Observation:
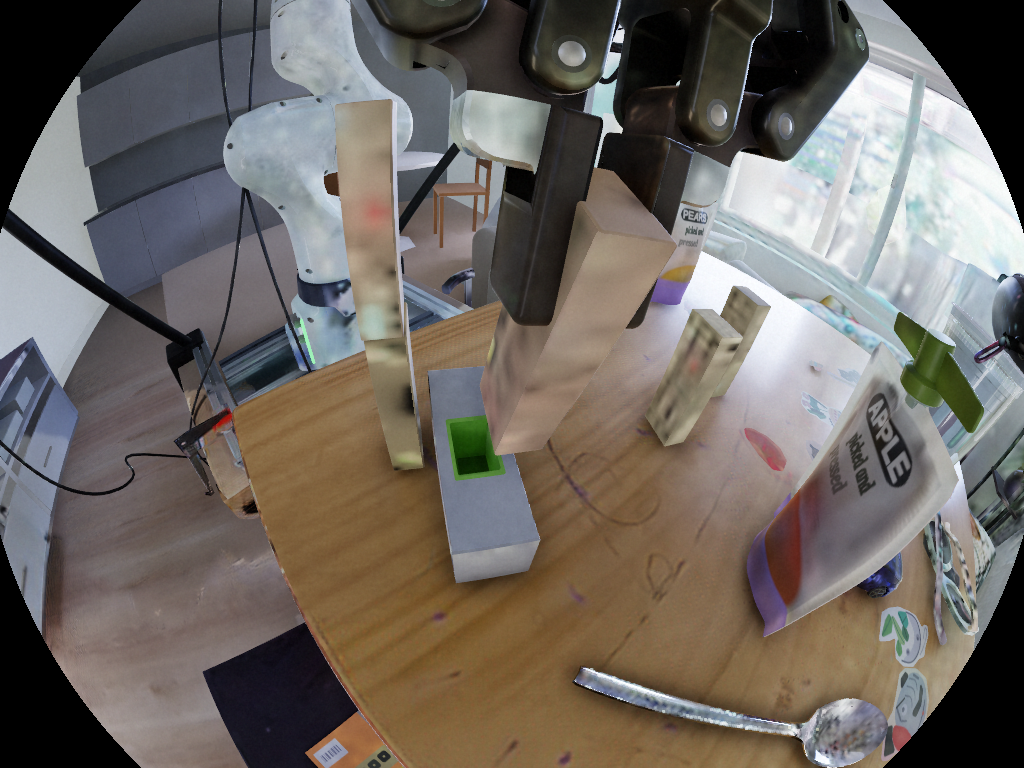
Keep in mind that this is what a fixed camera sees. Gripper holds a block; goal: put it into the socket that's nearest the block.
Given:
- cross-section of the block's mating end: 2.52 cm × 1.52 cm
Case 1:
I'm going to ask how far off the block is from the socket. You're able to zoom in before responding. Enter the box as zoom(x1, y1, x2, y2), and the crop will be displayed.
zoom(330, 150, 860, 680)
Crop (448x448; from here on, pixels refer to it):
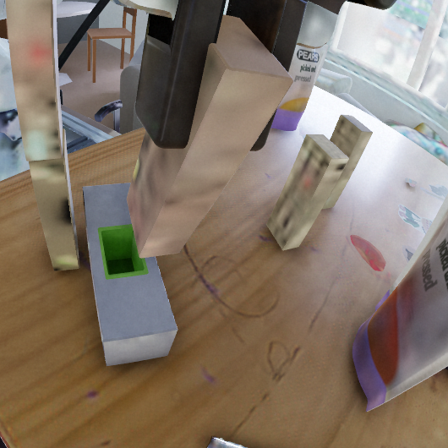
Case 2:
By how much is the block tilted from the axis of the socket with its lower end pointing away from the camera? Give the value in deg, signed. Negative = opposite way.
14
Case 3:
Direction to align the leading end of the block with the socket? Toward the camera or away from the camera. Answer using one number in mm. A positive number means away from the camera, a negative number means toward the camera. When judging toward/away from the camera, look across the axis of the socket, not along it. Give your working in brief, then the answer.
Lower end at [151, 225], socket at [121, 249]
Gap along the axis ≈ 30.7 mm
Pushed straight in, it lands at [145, 272]
Its miss has a component of 21.0 px toward the camera
Scale that way ≈ 1.76 px/mm
Offset = 21.0 / 1.76 = 11.9 mm
Answer: 11.9
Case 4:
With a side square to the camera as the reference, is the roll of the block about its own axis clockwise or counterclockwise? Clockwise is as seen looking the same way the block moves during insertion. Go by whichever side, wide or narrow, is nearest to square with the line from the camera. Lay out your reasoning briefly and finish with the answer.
Across its lower end, its midline runs from [132, 227] to [170, 223]
Square to the camera, that would run from [133, 216] to [170, 233]
So it's rolled about 34° counterclockwise
Answer: Counterclockwise
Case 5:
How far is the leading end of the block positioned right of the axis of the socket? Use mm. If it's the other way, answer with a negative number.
11.7
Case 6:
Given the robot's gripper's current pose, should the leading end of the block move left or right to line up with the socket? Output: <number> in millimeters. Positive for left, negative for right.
11.7
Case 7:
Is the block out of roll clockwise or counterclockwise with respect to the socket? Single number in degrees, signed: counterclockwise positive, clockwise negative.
2
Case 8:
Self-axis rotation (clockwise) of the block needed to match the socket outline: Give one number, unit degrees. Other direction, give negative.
2
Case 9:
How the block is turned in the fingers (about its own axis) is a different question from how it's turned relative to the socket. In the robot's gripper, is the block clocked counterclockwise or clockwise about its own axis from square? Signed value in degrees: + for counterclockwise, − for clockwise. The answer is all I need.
2
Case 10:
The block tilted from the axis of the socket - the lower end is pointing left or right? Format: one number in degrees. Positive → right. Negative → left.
-8
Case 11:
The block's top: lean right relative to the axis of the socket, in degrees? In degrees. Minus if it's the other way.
8
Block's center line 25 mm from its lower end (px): [169, 186]
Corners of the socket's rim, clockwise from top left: [100, 230], [133, 227], [144, 270], [108, 274]
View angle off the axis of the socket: 39 degrees
